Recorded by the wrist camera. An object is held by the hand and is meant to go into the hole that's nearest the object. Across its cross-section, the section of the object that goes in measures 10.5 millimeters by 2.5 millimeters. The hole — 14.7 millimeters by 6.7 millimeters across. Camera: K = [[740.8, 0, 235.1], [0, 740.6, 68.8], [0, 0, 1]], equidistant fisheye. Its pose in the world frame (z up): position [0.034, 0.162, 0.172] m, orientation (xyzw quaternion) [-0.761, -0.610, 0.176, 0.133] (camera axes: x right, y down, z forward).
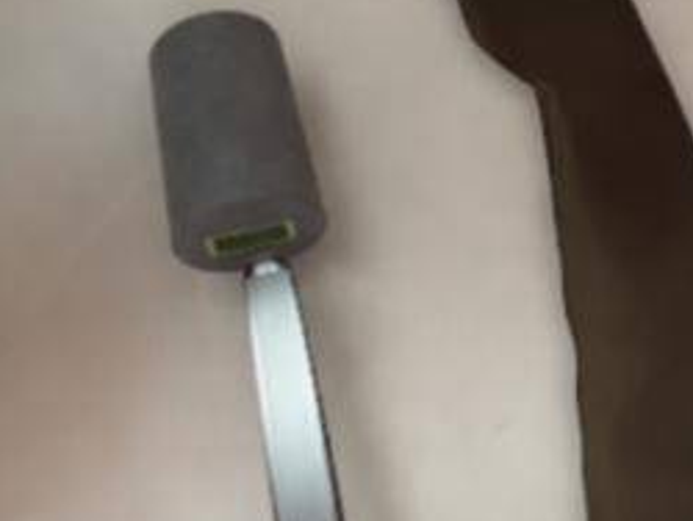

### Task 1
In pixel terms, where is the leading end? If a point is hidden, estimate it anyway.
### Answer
[263, 253]
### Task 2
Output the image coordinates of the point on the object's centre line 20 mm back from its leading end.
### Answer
[281, 352]
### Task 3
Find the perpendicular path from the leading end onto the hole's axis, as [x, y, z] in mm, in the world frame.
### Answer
[-0.4, -1.7, 1.8]
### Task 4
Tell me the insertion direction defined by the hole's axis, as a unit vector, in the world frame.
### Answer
[-0.97, 0.00, -0.24]
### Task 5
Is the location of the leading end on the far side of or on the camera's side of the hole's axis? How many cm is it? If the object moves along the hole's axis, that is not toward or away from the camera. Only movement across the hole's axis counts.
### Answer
0.18 cm to the far side
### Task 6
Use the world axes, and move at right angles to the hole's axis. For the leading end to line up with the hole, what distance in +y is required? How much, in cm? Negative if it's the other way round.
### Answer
-0.17
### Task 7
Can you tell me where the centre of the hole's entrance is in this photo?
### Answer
[250, 239]
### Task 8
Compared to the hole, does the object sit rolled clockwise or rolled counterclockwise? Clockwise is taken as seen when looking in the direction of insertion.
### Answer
counterclockwise
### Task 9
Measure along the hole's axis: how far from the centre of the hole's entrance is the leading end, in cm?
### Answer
0.26 cm
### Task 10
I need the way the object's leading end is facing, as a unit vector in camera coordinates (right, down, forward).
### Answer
[-0.14, -0.76, 0.64]
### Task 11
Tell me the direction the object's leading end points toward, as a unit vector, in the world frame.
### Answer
[-0.97, 0.02, -0.24]
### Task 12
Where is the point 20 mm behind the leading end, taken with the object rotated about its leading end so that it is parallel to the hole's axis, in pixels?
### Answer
[283, 351]
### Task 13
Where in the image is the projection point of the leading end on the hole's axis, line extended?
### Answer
[253, 251]
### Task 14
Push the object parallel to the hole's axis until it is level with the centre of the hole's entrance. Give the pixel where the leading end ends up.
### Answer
[261, 241]
